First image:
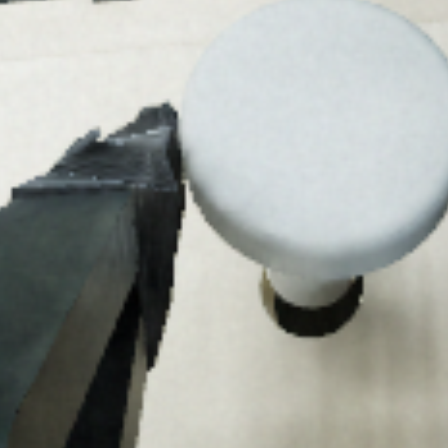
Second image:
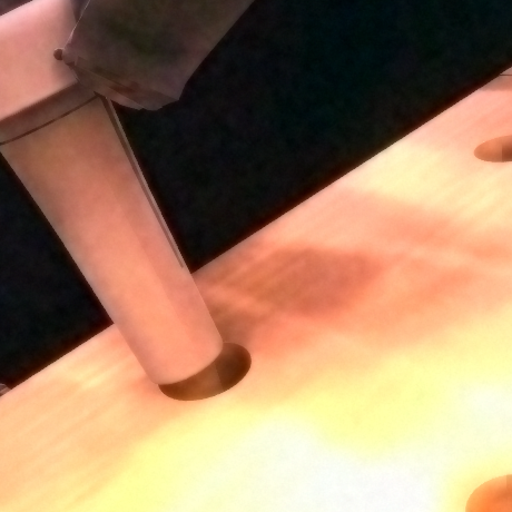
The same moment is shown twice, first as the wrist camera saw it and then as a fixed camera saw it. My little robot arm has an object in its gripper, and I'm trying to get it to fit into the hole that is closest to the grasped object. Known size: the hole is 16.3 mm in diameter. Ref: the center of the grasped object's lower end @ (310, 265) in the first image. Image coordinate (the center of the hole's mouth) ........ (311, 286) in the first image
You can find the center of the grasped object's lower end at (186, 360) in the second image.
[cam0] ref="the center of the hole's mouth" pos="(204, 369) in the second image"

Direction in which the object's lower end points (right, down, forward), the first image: [0.02, 0.46, 0.89]
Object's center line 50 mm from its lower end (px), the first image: (323, 132)

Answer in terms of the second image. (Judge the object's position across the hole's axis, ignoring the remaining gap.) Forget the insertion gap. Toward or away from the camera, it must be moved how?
Away from the camera

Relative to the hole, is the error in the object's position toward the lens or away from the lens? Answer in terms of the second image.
Toward the lens
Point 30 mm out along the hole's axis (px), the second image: (149, 208)

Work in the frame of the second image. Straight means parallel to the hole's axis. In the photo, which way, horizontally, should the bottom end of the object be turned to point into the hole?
Left

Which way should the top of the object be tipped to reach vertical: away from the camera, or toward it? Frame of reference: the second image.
toward

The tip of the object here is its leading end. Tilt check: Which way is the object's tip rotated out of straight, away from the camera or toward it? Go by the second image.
The tip is rotated 8.1° toward the camera.
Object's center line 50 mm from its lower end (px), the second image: (22, 65)
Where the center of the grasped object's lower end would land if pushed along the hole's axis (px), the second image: (192, 376)
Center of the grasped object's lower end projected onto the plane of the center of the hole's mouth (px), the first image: (313, 271)
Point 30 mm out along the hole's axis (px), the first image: (274, 234)

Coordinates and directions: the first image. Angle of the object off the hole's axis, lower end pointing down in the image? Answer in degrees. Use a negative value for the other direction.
3.7

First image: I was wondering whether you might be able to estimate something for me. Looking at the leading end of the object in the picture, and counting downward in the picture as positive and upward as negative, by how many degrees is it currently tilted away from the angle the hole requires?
+3.7°
